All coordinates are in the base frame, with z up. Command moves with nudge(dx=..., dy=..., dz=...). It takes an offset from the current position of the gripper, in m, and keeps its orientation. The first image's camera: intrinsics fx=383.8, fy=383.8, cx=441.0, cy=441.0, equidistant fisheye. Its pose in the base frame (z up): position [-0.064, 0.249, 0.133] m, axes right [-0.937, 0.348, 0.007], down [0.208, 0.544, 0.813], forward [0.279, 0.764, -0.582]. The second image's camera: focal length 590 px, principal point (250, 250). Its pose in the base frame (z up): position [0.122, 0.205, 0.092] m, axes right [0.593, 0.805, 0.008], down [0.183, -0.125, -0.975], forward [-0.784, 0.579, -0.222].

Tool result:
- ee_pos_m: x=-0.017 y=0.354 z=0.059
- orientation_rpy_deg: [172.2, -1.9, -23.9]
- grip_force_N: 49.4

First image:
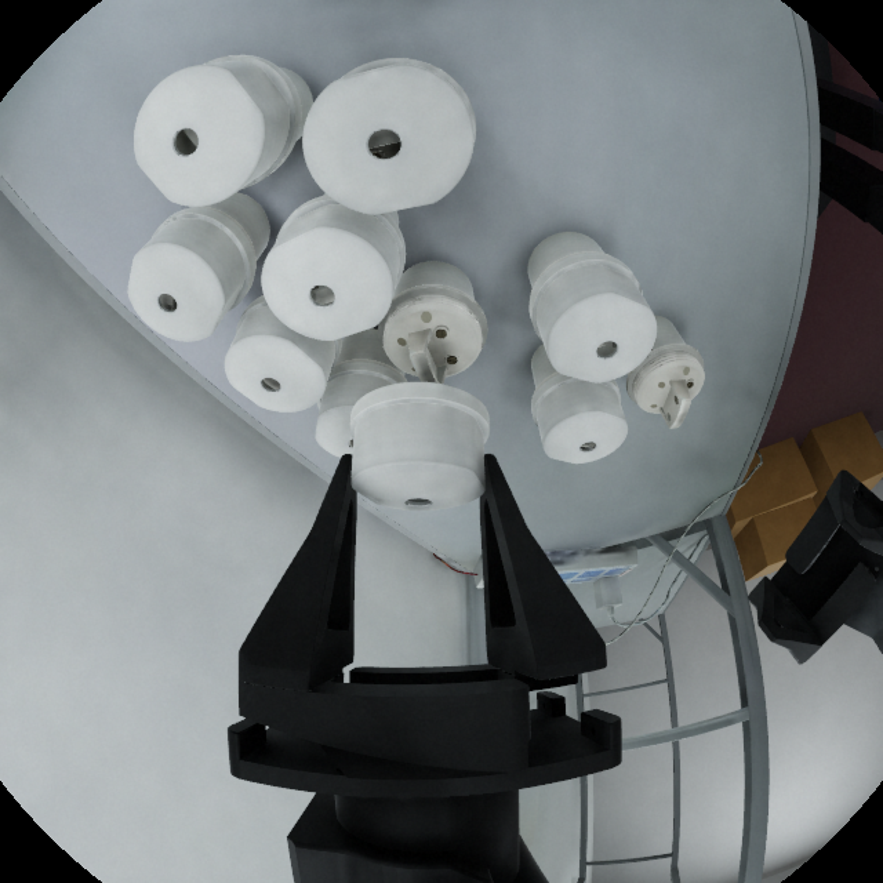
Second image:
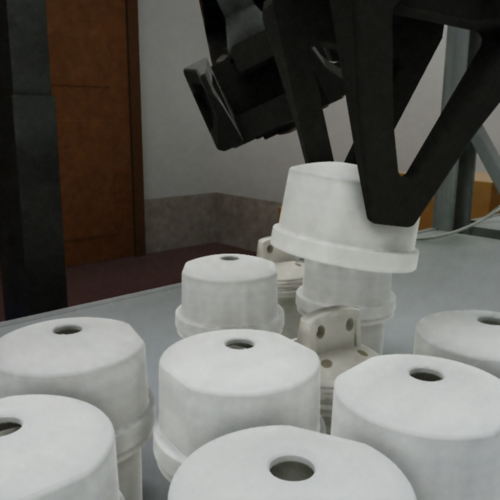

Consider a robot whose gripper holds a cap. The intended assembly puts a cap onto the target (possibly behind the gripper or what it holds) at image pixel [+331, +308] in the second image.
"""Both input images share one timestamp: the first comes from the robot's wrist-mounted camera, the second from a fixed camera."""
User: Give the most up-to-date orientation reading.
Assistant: [172.2, -1.9, -23.9]
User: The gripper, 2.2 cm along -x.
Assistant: nudge(dx=-0.022, dy=0.000, dz=0.000)
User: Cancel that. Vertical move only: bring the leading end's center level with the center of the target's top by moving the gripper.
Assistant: nudge(dx=0.000, dy=0.000, dz=-0.020)
